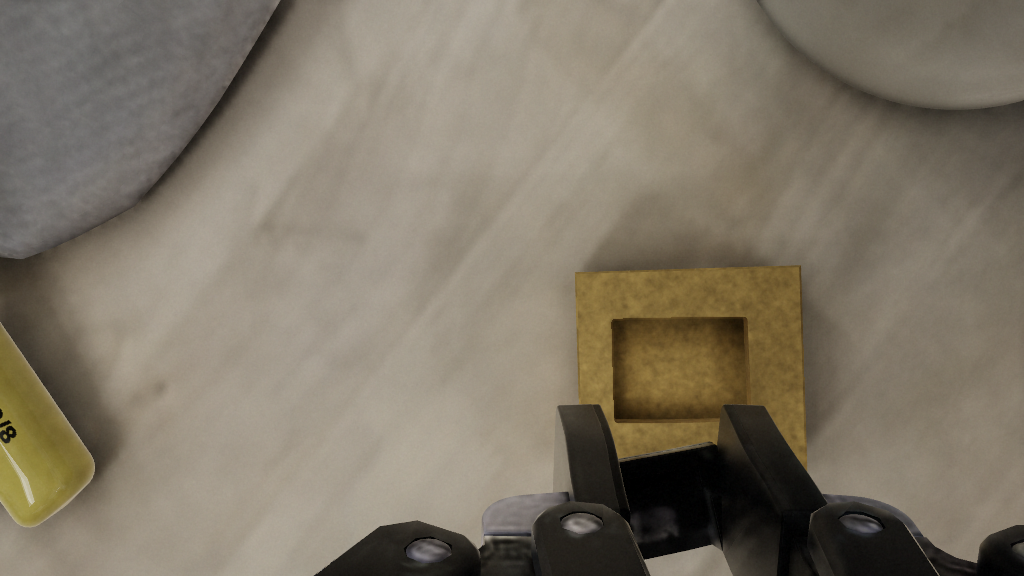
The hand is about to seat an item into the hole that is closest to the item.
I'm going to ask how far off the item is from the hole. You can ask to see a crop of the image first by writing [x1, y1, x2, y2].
[430, 116, 890, 576]
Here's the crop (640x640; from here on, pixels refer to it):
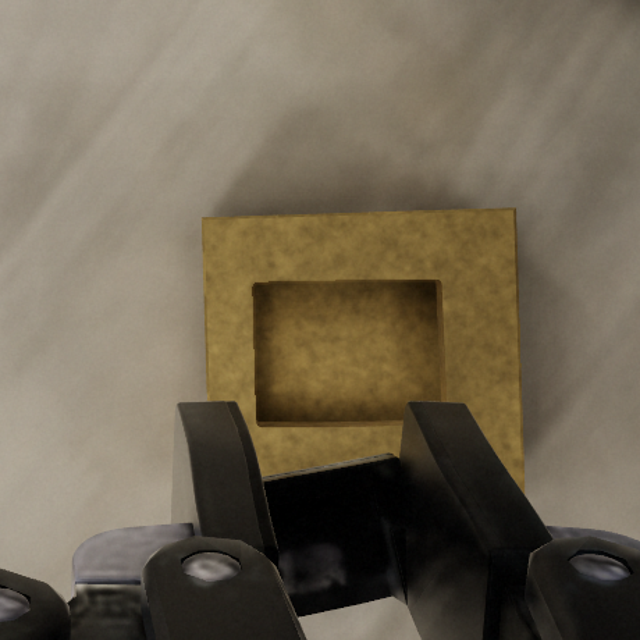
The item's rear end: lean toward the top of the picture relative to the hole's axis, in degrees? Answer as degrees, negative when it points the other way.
1
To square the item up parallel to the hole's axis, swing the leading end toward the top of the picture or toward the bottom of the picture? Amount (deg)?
1° up
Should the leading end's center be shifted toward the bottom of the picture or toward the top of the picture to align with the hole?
up
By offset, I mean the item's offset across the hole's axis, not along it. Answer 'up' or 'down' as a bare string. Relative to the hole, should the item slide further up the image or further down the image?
up
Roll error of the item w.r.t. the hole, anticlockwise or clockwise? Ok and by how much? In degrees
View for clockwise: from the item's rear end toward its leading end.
10° anticlockwise
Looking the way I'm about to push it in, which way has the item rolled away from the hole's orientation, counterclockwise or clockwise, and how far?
Counterclockwise, 10°.
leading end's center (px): (313, 538)
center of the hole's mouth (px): (349, 353)
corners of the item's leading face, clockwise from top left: (205, 487), (392, 448), (420, 588), (233, 628)
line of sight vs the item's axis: 15°
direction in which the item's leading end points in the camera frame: [-0.04, 0.02, 1.00]
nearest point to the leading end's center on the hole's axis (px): (369, 373)
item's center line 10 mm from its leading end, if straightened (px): (318, 556)
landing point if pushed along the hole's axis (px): (301, 493)
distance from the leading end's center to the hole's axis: 20.8 mm
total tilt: 7°
